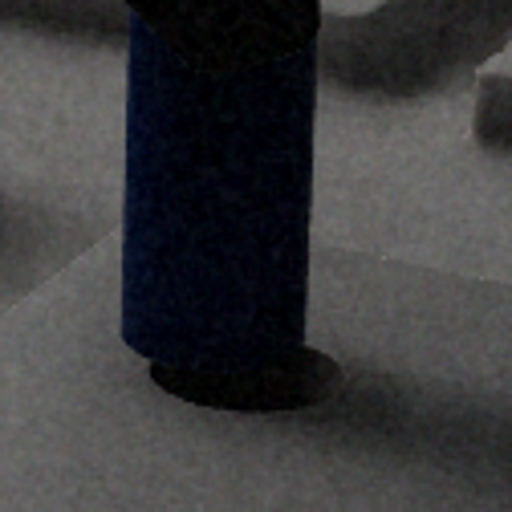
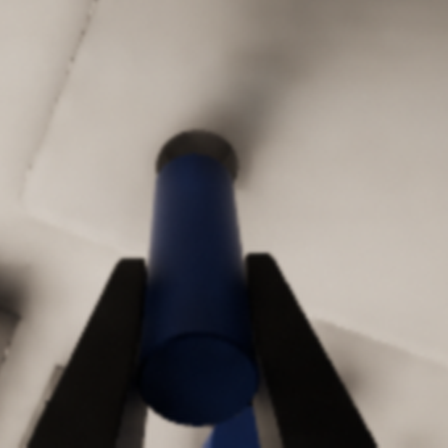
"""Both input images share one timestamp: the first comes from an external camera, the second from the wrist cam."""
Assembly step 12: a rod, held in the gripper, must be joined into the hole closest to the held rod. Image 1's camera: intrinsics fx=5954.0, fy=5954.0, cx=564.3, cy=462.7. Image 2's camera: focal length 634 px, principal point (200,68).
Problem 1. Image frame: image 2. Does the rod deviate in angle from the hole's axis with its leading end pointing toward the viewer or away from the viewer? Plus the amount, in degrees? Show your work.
If it were straight, the rod would be seen about 30° from end-on
It's seen about 31° from end-on
Its rear end leans 31 - 30 = 1° away from the viewer, so its leading end points toward the viewer
=> 1° toward
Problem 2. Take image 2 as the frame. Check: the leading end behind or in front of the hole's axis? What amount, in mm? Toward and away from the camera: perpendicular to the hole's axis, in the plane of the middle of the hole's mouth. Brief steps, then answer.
Image 2: leading end at (194,188), hole at (197,167)
Image 1: leading end at (212,338), hole at (248,372)
Let g be the gap along the axis, d the offset away from image 2's camera, and s the offset to the right in image 2
s ≈ -0.7 mm
In image 2 it looks 4.1 mm out along the axis: 0.47 g + 0.88 d + 0.01 s = 4.1
In image 1 it looks 2.8 mm out along the axis: 0.92 g - 0.01 d - 0.39 s = 2.8
Solving: g = 2.8 mm, d = 3.2 mm
=> 3.2 mm behind
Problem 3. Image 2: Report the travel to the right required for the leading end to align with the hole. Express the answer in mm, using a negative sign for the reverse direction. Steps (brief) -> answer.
Leading end at (194,188), hole at (197,167)
Gap along the axis ≈ 2.7 mm
Pushed straight in, it lands at (194,181)
Its miss has a component of 3.4 px to the left
Scale that way ≈ 4.85 px/mm
Offset = 3.4 / 4.85 = 0.7 mm
=> 0.7
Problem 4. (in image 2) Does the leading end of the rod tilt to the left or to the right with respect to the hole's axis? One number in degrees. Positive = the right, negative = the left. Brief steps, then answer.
Leading end at (194,188)
30 mm back along its center line: (196,286)
If it were straight, that would be at (194,284)
The difference has a component of 1.9 px to the right
At about 6.32 px/mm, that's 1.9 / 6.32 = 0.3 mm
Its rear end leans asin(0.3 / 30) = 1° that way, so its leading end points to the left
=> -1
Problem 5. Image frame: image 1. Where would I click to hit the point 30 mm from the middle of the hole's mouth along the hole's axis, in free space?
(264,46)
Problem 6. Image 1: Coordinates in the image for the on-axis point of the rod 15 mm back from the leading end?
(218,177)
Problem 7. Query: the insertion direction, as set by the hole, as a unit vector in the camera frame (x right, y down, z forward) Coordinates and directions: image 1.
[-0.07, 0.91, 0.40]
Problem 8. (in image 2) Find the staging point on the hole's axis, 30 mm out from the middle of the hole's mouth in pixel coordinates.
(198,256)
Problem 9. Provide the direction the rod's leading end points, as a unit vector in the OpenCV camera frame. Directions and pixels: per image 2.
[-0.02, -0.34, 0.94]
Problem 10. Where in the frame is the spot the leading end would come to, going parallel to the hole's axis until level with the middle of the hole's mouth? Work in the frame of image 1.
(211,367)
